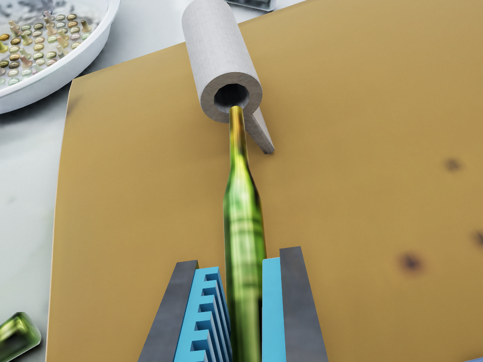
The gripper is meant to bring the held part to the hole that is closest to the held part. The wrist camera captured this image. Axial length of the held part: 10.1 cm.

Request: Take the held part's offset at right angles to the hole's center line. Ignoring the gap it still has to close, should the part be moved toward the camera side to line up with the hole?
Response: No
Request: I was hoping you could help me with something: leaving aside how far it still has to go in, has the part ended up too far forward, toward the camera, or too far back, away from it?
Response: forward
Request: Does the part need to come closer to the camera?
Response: No.
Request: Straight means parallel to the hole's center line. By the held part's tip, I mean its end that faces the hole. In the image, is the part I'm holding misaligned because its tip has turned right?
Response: Yes
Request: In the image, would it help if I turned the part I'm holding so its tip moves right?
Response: No
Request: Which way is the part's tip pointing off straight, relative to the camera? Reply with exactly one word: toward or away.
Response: toward
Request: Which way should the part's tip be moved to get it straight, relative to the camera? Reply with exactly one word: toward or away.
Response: away
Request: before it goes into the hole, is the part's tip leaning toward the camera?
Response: yes
